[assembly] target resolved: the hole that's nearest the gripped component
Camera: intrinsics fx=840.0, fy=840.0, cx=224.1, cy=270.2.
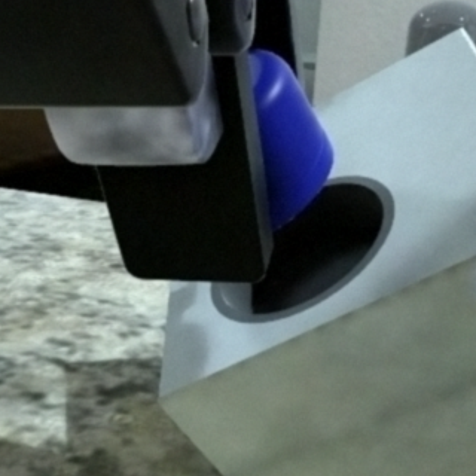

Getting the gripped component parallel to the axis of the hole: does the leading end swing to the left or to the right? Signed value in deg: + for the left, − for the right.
-3
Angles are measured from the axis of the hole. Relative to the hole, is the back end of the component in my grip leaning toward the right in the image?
Yes
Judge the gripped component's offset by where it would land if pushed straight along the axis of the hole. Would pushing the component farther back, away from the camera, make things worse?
No
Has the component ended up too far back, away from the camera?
No
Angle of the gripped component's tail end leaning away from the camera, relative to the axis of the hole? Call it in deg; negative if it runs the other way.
-3
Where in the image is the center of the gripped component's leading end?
(247, 189)
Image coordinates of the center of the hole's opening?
(298, 245)
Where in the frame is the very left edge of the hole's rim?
(221, 296)
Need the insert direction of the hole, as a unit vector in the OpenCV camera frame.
[0.52, 0.70, 0.49]
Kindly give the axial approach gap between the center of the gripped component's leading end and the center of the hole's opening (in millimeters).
15 mm
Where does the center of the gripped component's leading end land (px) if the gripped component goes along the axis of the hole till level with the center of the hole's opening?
(291, 253)
